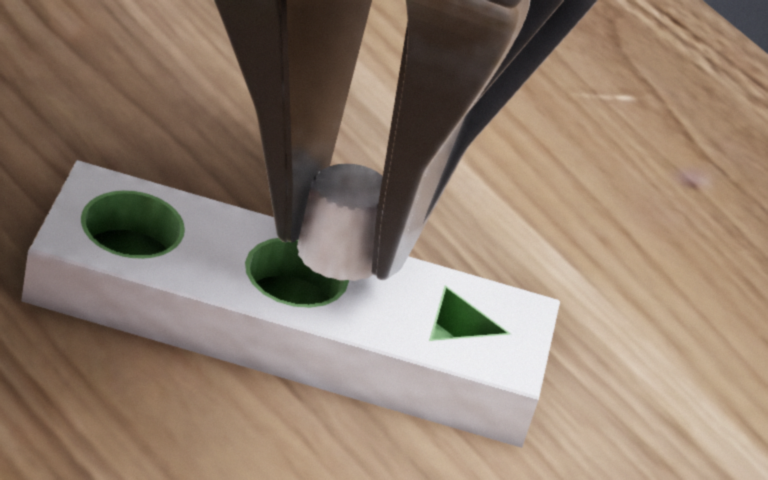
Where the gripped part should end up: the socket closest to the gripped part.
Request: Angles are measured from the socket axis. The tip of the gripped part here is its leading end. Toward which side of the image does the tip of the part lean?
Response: Right
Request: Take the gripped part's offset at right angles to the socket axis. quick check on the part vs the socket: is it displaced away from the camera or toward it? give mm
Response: toward the camera, 3.1 mm
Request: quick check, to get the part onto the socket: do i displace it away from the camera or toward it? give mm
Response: away from the camera, 3.1 mm
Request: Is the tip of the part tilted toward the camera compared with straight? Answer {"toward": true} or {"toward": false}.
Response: {"toward": true}
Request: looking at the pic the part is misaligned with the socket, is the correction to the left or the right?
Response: to the left
